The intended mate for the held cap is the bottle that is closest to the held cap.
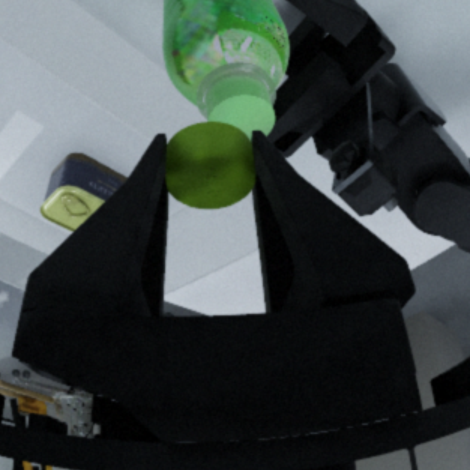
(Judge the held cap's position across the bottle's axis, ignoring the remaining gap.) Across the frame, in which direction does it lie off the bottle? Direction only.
left
